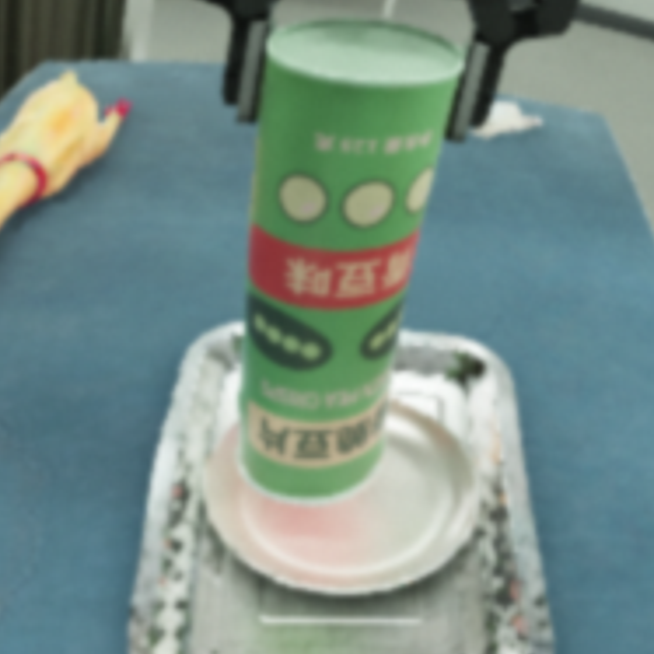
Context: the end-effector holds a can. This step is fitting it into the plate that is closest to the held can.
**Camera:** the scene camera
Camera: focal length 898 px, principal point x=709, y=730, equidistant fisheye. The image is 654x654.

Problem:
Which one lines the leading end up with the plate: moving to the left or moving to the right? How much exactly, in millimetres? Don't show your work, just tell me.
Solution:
17.9 mm right
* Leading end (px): x=309, y=454
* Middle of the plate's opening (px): x=343, y=479
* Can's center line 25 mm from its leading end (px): x=312, y=415
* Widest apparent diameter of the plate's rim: 268 px
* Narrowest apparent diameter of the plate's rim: 195 px
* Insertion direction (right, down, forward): [-0.39, 0.49, 0.78]
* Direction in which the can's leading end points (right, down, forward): [-0.37, 0.49, 0.79]
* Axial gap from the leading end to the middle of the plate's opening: 11.5 mm
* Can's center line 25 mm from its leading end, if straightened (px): x=314, y=415
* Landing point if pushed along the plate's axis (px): x=308, y=471
